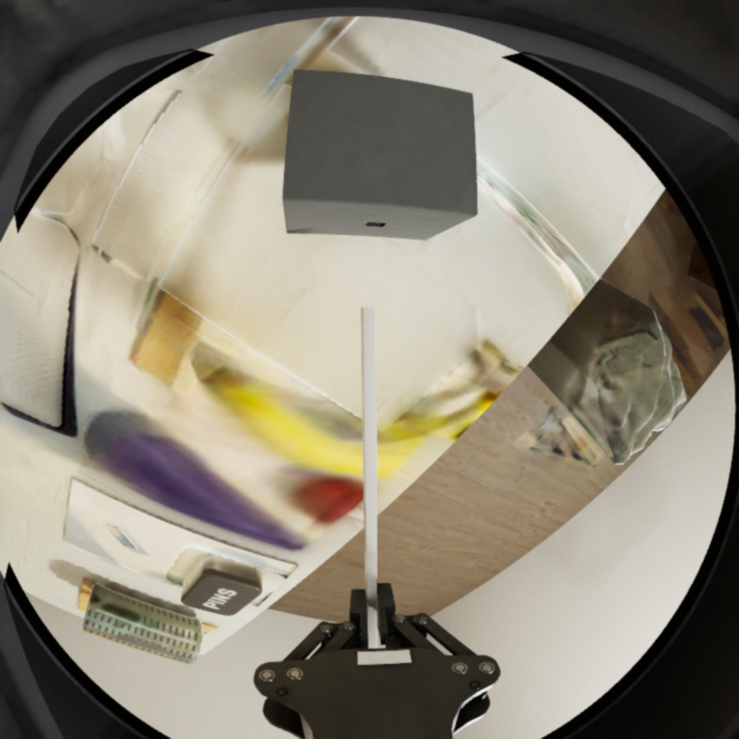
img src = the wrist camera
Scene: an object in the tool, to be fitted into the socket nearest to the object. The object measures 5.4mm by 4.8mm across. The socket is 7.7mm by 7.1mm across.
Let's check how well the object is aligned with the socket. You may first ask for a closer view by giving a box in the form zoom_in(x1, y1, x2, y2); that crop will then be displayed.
zoom_in(260, 210, 460, 410)
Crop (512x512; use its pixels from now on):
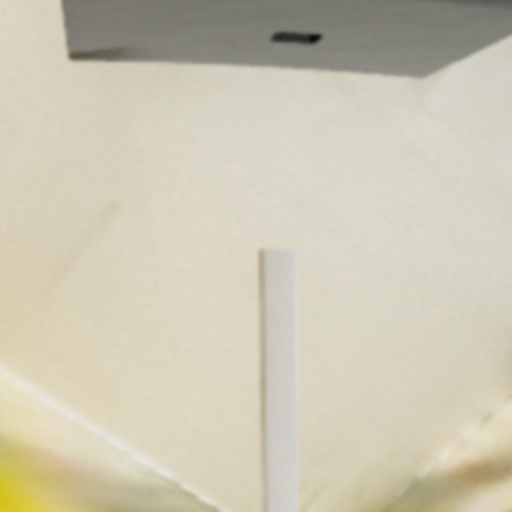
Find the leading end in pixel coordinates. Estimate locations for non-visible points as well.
[277, 249]
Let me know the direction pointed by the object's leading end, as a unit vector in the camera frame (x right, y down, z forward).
[-0.01, -0.99, -0.16]
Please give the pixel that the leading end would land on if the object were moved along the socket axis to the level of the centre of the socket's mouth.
[282, 27]
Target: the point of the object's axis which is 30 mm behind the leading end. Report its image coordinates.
[279, 444]
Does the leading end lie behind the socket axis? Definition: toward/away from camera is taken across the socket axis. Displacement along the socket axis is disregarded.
No
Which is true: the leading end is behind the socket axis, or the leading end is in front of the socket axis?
In front
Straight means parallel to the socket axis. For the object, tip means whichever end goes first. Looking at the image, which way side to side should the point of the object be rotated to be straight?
Right
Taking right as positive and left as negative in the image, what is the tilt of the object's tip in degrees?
-2°
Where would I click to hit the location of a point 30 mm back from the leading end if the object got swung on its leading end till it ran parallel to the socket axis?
[272, 444]
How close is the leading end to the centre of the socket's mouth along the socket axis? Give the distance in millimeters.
34 mm
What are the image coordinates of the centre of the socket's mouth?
[295, 38]
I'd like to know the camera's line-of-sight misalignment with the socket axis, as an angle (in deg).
77 deg
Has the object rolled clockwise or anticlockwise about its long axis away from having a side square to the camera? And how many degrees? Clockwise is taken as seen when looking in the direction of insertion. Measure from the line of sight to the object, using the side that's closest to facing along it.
Unclear from this view: somewhere between 20 deg clockwise and 13 deg anticlockwise. I'd look again from closer, or from another side.
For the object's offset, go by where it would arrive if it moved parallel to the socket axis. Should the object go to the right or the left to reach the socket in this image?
The right
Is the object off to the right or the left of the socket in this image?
The left
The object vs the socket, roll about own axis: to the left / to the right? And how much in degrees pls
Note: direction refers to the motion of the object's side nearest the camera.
Hard to tell from this view: somewhere between 29 deg left and 3 deg right. A closer look or another angle would help.
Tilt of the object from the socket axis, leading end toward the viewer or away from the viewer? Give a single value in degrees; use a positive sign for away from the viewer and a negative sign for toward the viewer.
0
